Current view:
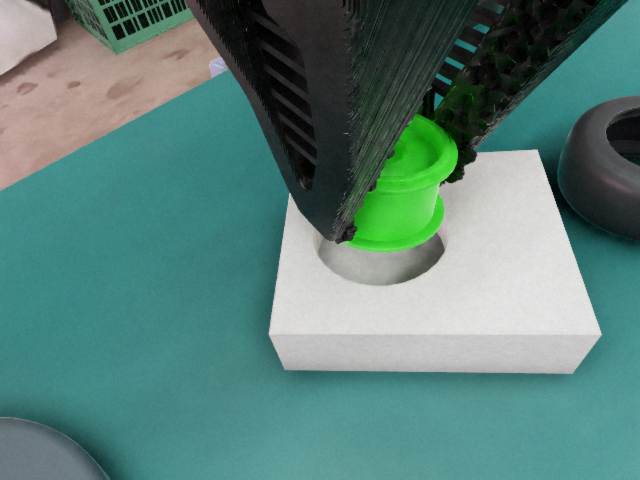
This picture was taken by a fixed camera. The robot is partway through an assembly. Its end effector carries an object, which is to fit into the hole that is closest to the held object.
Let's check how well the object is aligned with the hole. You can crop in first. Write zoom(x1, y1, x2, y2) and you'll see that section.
zoom(250, 120, 480, 350)
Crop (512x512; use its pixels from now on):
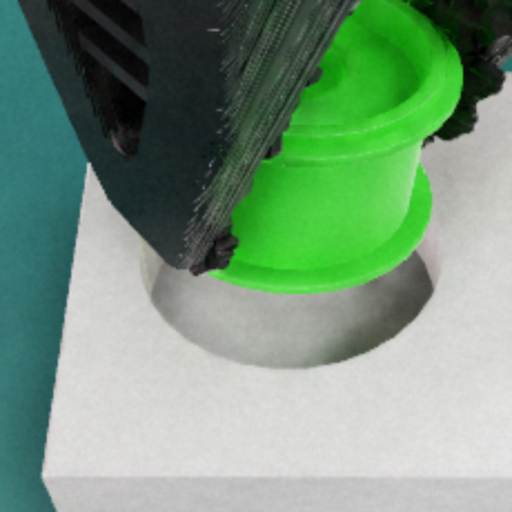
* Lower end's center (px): x=284, y=200
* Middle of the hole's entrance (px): x=287, y=242
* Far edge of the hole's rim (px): x=283, y=136
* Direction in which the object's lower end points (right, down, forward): [0.01, 0.70, 0.71]
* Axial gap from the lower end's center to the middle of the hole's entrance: 0.78 cm
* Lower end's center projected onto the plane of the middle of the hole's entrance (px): x=285, y=241
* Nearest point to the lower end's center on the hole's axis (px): x=286, y=200
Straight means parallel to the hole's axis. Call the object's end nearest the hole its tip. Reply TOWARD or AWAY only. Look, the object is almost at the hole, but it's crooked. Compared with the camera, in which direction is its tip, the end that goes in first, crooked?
TOWARD
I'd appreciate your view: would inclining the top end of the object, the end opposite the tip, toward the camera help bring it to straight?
Yes
